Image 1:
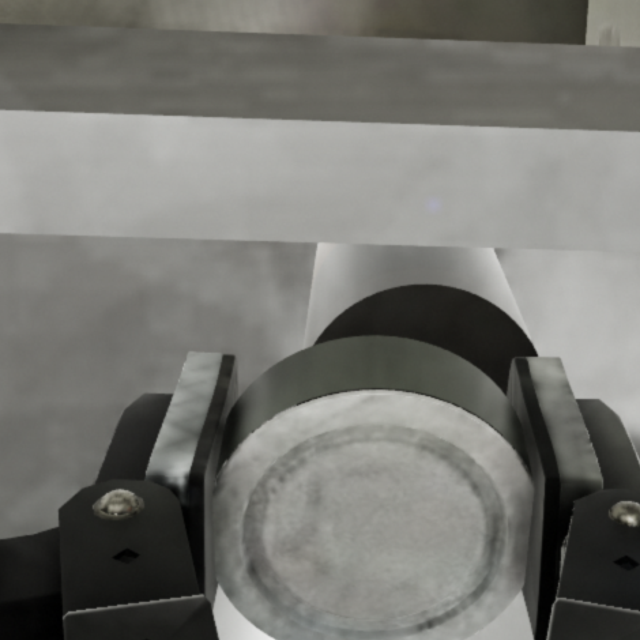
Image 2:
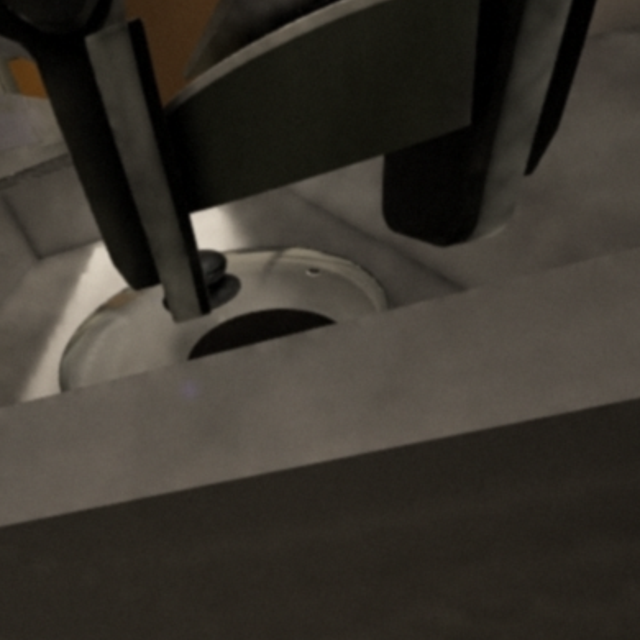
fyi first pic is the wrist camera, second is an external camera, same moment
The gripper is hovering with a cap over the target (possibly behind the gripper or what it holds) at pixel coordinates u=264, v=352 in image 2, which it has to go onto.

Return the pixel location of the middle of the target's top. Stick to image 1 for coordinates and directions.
[422, 405]
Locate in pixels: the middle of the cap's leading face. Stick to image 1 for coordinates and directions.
[372, 471]
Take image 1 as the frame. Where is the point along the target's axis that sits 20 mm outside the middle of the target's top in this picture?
[429, 456]
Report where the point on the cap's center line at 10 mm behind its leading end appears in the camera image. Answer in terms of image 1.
[373, 521]
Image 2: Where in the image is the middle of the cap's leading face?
[301, 176]
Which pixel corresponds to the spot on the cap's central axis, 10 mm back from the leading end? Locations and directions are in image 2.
[292, 101]
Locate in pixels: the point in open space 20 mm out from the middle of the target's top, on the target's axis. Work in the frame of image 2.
[254, 278]
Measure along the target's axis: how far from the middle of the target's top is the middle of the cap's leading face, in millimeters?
37.6 mm
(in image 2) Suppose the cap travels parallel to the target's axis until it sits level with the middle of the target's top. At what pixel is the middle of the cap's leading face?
[308, 357]
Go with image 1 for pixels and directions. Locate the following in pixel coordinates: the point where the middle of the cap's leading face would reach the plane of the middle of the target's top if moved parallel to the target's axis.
[369, 371]
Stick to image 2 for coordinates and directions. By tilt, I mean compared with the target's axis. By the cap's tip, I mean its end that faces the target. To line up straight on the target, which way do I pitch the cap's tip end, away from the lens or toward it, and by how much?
Away from the lens, 11°
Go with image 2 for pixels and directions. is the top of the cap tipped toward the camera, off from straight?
no
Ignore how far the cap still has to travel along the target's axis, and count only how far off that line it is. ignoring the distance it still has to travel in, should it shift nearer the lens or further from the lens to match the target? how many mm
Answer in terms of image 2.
further from the lens, 3.2 mm
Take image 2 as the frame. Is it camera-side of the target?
Yes.
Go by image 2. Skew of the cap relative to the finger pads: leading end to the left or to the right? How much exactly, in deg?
right, 1°
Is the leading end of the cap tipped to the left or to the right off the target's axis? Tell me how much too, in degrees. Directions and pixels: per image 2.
right, 4°
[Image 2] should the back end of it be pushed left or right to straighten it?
right
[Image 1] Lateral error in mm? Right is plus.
-7.9 mm
